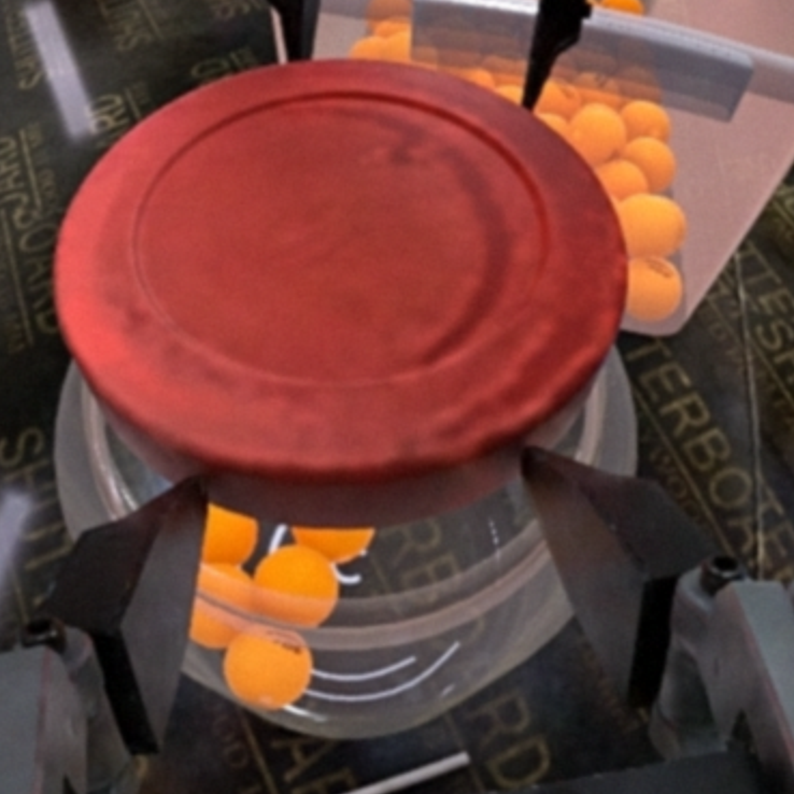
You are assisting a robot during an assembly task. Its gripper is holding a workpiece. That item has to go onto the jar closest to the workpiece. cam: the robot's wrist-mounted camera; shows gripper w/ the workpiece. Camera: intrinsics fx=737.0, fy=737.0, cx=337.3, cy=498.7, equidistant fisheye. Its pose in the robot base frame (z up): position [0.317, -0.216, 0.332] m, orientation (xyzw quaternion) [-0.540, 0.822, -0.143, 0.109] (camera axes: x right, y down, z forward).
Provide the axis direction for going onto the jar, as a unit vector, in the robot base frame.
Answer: [0.00, 0.00, -1.00]

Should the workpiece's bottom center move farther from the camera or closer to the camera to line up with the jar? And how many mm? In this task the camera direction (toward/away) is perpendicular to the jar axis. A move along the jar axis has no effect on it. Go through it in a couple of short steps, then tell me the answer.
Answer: Bottom at (340, 277), jar at (342, 346)
Gap along the axis ≈ 17.9 mm
Pushed straight on, it lands at (342, 319)
Its miss has a component of 27.2 px farther from the camera
Scale that way ≈ 3.23 px/mm
Offset = 27.2 / 3.23 = 8.4 mm
Answer: 8.4 mm closer

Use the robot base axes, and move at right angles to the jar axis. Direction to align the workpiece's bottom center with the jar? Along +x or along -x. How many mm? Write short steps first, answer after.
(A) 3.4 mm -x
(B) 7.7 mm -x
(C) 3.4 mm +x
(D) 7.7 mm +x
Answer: Move right ≈ -0.3 mm, along [-0.37, -0.93, 0.00]
Move farther from the camera ≈ -8.4 mm, along [0.93, -0.37, 0.00]
x: -0.3 × -0.37 + -8.4 × 0.93 = -7.7 mm
Answer: B

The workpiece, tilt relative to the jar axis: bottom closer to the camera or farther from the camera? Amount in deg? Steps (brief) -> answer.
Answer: Bottom at (340, 277)
20 mm back along its center line: (339, 218)
If it were straight, that would be at (338, 221)
The difference has a component of 3.2 px farther from the camera
At about 3.34 px/mm, that's 3.2 / 3.34 = 1.0 mm
Its upper end leans asin(1.0 / 20) = 3° that way, so its bottom points closer to the camera
Answer: 3° closer

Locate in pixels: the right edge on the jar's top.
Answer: (603, 344)

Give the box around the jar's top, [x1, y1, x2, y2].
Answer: [81, 160, 605, 616]

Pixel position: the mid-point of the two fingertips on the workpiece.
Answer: (363, 470)

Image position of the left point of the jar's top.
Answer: (81, 362)

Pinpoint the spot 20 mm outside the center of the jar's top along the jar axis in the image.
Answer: (340, 300)

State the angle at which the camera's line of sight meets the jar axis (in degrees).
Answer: 33
